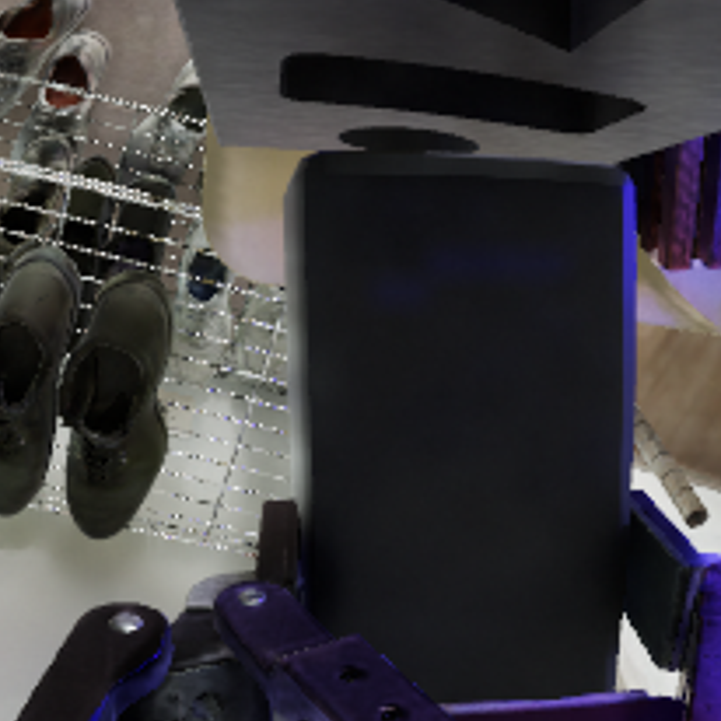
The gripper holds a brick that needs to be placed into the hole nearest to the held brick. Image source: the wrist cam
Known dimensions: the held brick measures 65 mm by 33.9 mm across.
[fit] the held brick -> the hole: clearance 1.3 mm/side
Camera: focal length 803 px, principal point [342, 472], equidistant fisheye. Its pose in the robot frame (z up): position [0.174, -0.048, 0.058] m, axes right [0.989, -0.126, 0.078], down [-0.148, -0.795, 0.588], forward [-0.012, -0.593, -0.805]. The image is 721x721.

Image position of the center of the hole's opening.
[456, 95]
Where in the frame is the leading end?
[454, 164]
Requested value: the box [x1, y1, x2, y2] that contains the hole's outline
[278, 50, 657, 136]
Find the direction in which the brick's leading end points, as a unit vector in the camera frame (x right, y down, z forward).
[-0.02, -0.98, -0.20]
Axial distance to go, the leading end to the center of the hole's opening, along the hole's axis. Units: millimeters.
13.4 mm
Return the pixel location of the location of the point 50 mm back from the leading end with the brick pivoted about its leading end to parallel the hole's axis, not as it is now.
[434, 416]
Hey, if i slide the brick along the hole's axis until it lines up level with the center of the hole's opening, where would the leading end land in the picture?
[458, 100]
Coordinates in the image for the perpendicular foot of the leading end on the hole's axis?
[452, 161]
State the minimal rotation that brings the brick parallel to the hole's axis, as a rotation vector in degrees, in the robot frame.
[1, -2, -5]
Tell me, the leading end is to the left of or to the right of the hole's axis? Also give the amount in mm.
Right, 0.4 mm
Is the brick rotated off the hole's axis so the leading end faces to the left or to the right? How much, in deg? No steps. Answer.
Left, 5°
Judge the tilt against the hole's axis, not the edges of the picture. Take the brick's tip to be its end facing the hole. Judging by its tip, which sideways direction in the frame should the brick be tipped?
Right
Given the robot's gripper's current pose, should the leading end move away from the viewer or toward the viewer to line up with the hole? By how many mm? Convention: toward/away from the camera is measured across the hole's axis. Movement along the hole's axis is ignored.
Hard to tell from this view: probably between 8.0 mm toward and 4.0 mm away. A closer look or another angle would help.
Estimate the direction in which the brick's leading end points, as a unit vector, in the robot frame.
[0.12, 0.90, -0.42]
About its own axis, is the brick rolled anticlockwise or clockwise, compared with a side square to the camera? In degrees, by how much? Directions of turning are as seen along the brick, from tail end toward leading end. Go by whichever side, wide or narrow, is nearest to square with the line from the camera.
Clockwise, 17°
